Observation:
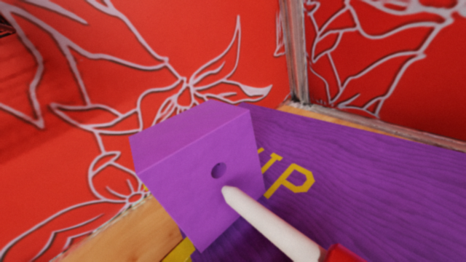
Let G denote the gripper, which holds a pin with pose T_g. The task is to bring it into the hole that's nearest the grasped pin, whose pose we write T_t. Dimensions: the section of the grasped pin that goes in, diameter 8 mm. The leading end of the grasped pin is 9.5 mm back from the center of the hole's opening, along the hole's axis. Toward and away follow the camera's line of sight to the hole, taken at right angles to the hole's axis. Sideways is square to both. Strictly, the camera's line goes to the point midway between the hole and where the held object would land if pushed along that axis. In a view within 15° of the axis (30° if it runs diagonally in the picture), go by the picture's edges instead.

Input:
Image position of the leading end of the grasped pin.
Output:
(224, 188)
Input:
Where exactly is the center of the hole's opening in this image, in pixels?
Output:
(219, 170)
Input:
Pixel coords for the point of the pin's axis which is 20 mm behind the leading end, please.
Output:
(257, 214)
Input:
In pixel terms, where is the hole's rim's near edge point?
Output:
(214, 165)
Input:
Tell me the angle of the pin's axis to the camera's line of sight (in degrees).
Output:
53
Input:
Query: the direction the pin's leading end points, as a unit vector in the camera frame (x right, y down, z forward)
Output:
[-0.68, -0.23, 0.70]
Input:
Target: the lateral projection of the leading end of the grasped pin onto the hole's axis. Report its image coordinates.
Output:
(229, 180)
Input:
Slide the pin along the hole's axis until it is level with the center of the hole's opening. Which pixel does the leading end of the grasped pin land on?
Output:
(214, 178)
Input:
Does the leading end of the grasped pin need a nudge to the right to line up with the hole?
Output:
Yes
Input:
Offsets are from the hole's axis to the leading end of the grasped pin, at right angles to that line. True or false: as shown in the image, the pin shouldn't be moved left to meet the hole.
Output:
True
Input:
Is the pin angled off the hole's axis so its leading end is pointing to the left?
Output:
Yes
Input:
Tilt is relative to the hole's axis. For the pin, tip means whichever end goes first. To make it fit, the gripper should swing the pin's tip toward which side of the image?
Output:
Right
